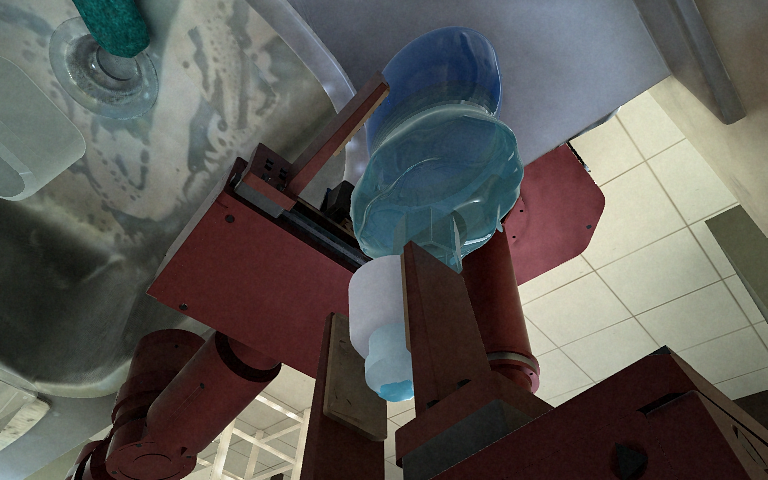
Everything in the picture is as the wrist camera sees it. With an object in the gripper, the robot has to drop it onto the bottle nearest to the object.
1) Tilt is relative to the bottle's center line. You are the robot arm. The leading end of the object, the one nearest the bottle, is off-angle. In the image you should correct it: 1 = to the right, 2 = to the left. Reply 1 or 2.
1

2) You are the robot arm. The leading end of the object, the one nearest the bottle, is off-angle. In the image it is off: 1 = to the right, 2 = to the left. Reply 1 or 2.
2

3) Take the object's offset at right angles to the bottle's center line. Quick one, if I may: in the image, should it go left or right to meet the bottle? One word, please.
right

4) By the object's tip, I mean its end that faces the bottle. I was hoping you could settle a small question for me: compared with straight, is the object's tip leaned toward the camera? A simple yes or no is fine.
No
